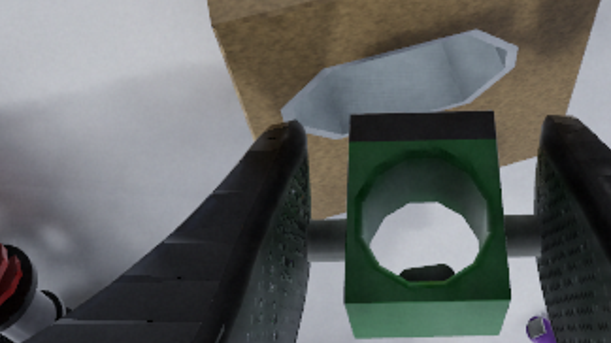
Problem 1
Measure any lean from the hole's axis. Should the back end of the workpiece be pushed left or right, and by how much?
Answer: Right, 15°
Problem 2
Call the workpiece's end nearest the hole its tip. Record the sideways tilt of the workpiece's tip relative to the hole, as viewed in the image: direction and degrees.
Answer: Right, 15°
